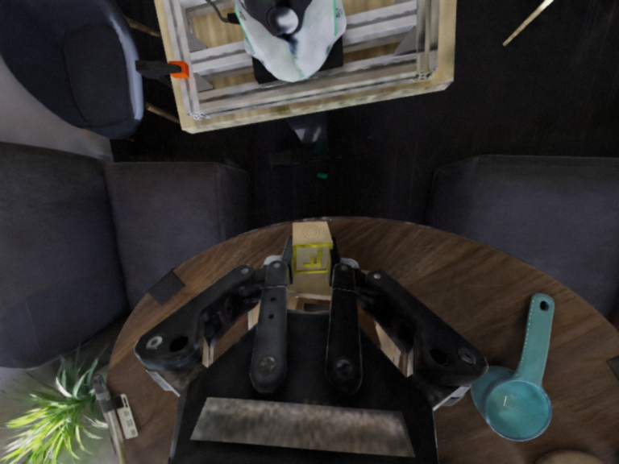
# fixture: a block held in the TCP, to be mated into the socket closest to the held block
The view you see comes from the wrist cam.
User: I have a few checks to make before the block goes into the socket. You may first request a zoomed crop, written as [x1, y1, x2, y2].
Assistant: [200, 200, 370, 370]
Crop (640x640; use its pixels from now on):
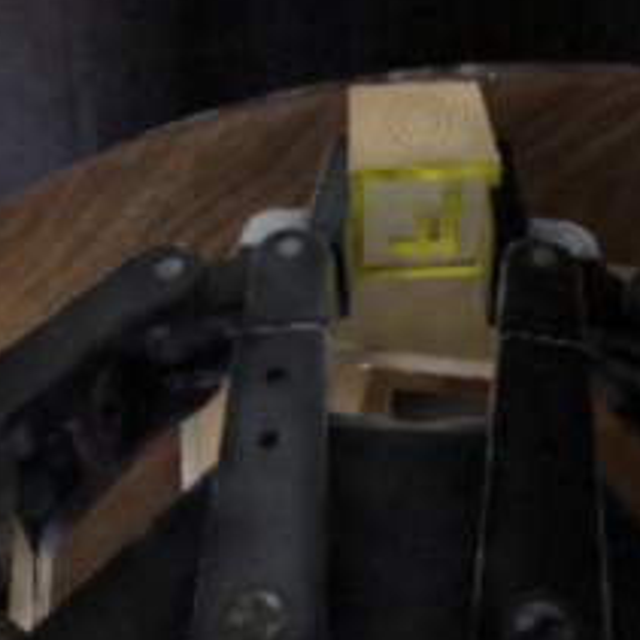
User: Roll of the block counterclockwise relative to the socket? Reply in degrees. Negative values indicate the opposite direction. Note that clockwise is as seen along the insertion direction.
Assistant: 12
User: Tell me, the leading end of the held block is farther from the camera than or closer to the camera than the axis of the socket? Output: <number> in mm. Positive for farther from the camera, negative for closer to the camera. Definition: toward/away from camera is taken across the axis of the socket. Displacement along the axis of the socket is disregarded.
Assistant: -5
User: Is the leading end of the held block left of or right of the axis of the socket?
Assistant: Left
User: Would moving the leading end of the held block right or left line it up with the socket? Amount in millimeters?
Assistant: 9 mm right
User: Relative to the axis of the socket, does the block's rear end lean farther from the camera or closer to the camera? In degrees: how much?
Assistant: 23 degrees closer
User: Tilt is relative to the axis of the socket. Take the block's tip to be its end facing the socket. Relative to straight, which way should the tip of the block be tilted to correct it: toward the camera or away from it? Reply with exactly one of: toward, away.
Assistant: toward
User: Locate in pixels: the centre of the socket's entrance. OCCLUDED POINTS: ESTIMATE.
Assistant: [445, 433]
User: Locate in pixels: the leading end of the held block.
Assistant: [414, 226]
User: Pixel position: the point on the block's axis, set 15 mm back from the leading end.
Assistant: [415, 174]
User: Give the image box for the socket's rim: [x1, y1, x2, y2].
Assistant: [368, 388, 511, 489]
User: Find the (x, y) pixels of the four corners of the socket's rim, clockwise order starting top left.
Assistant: [392, 388], [510, 400], [511, 489], [368, 472]
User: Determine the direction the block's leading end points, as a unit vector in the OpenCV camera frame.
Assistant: [0.00, 0.82, 0.57]
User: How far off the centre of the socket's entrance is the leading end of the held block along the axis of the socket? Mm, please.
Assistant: 56 mm
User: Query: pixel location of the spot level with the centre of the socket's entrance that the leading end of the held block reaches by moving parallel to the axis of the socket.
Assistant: [407, 444]
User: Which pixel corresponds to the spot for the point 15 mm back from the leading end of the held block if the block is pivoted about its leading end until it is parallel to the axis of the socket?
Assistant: [417, 162]
